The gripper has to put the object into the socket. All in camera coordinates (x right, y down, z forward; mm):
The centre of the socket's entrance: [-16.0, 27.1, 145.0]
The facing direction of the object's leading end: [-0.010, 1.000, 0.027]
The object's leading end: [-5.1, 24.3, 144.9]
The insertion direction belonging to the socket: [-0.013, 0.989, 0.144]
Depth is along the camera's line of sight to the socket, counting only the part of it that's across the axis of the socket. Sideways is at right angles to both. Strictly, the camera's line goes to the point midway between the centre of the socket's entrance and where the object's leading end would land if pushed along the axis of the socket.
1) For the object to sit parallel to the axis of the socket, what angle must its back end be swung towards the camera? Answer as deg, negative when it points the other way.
7
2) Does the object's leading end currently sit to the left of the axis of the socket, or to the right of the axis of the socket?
Right
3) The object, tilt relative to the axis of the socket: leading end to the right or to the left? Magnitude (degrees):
0°
